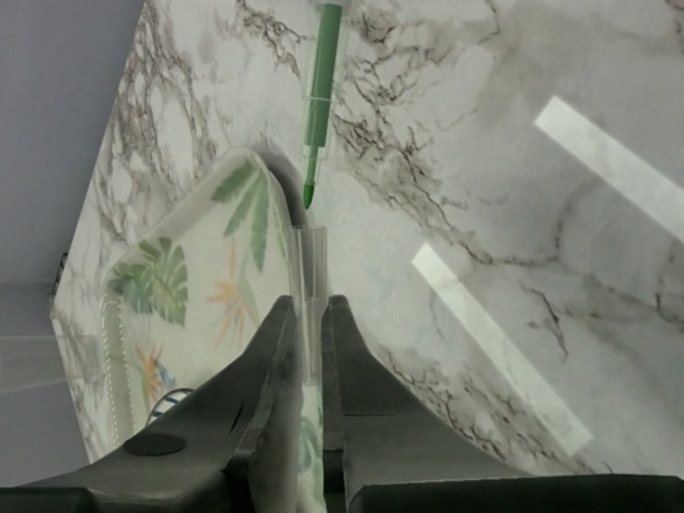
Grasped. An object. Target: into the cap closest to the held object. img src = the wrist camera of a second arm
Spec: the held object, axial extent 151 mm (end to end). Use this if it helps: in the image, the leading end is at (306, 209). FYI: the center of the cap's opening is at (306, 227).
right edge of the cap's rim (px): (323, 226)
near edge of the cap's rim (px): (306, 228)
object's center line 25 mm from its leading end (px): (319, 108)
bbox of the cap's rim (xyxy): [289, 225, 322, 228]
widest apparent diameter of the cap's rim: 33 px
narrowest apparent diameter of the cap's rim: 3 px
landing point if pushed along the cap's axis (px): (306, 227)
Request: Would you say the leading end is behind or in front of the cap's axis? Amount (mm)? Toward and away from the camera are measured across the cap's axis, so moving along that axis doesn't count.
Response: Unclear from this view: probably between 11.0 mm in front and 2.0 mm behind. A closer look or another angle would help.
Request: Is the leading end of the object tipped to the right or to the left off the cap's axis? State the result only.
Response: left
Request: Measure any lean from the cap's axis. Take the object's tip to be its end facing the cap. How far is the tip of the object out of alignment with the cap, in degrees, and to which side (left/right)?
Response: 8.8 degrees, left
